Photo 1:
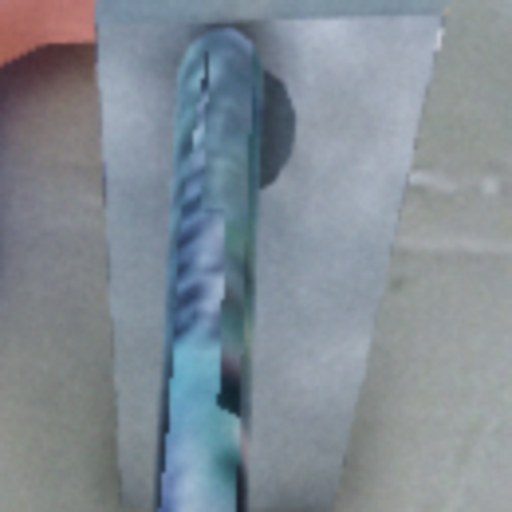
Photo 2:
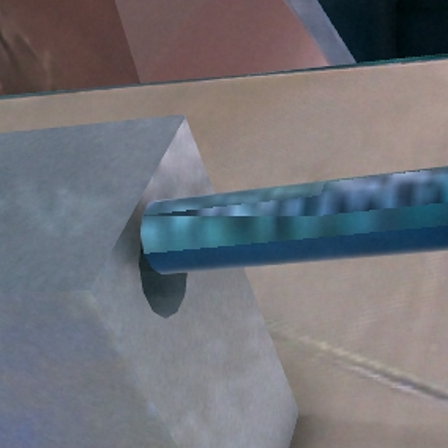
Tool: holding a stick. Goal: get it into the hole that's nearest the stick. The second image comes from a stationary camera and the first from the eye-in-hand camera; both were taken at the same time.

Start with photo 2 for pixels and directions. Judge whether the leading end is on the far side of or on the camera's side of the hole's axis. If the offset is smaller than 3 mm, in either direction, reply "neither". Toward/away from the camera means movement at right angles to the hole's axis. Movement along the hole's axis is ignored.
Camera's side
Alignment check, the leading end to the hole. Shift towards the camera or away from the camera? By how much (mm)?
Away, 6.7 mm
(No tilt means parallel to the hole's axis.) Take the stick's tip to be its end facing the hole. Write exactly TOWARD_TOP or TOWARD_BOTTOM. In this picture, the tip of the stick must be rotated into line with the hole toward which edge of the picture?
TOWARD_TOP
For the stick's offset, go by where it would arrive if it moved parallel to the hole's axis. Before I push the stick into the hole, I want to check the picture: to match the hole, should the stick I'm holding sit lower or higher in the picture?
lower
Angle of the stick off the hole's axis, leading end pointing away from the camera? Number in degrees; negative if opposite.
1
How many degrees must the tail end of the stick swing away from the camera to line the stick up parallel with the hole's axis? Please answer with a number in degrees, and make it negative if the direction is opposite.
1
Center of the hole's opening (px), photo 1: (236, 135)
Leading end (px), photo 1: (219, 84)
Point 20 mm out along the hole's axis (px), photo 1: (228, 271)
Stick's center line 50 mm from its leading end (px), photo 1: (203, 439)
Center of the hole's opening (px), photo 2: (164, 267)
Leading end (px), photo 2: (159, 237)
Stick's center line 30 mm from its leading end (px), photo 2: (365, 216)
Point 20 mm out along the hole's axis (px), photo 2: (291, 261)
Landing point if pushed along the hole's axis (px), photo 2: (140, 238)
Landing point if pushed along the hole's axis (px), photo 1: (220, 63)
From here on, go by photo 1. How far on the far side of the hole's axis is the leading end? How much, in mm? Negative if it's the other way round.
-7.6
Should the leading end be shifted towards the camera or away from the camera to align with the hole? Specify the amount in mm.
Away, 7.6 mm
